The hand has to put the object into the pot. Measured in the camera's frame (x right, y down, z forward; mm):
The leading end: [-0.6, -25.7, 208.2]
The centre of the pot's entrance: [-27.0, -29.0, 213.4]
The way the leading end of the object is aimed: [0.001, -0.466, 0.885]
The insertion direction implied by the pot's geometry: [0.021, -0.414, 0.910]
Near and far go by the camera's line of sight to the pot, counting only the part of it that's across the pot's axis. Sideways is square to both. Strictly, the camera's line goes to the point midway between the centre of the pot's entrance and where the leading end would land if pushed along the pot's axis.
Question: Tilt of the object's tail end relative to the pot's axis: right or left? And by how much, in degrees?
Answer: right, 2°
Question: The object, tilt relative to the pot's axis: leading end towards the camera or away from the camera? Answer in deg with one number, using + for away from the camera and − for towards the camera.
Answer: -3
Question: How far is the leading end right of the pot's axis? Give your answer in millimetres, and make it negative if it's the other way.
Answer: +25.6
